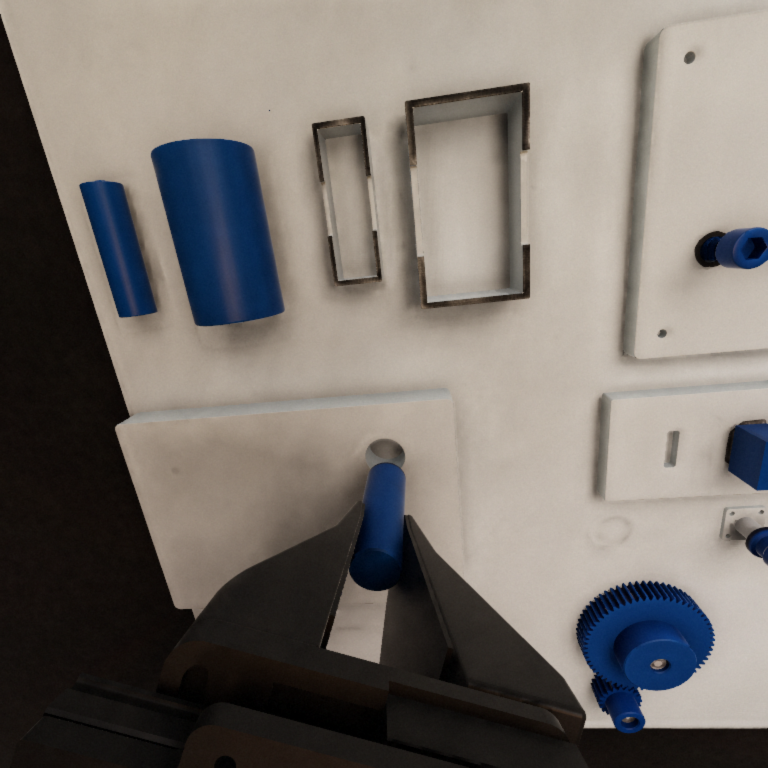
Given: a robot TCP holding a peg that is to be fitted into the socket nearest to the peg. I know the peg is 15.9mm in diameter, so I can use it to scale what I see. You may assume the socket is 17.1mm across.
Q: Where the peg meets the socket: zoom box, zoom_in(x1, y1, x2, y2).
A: zoom_in(310, 400, 490, 580)
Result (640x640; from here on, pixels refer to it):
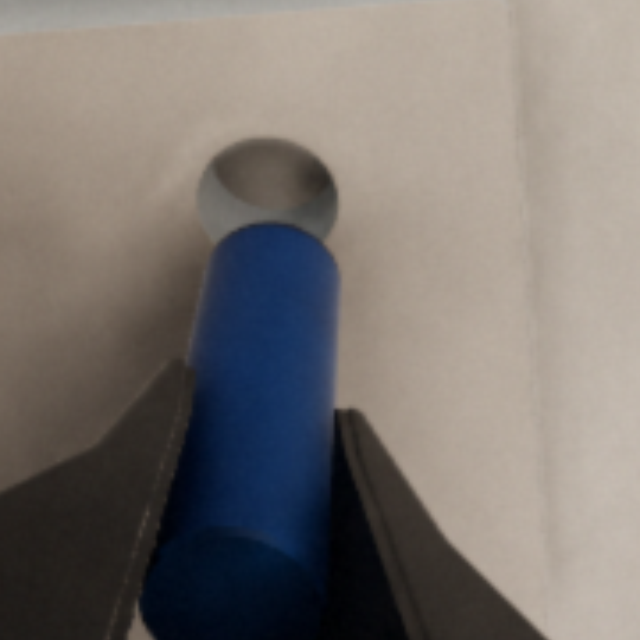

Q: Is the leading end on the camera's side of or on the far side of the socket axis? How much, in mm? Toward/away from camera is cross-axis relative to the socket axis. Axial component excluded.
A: far side, 3.7 mm

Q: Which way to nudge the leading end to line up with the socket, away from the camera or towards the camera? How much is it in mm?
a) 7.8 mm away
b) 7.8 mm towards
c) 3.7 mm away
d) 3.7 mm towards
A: d

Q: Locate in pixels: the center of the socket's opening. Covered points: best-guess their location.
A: (267, 202)

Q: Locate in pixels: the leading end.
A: (272, 280)

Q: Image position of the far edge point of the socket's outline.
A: (259, 264)

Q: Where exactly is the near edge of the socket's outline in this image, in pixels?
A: (274, 138)

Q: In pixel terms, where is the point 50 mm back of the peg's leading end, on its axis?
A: (232, 606)

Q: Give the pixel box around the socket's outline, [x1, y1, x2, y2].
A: [196, 139, 337, 264]

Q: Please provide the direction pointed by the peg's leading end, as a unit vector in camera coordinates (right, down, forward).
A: [0.07, -0.32, 0.94]

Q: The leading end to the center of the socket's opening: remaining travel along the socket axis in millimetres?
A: 11.3 mm

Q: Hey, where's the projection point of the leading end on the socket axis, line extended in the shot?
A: (260, 250)

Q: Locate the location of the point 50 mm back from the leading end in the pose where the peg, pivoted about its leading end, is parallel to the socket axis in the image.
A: (235, 601)

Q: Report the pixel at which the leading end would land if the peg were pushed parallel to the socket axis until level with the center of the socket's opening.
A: (278, 231)
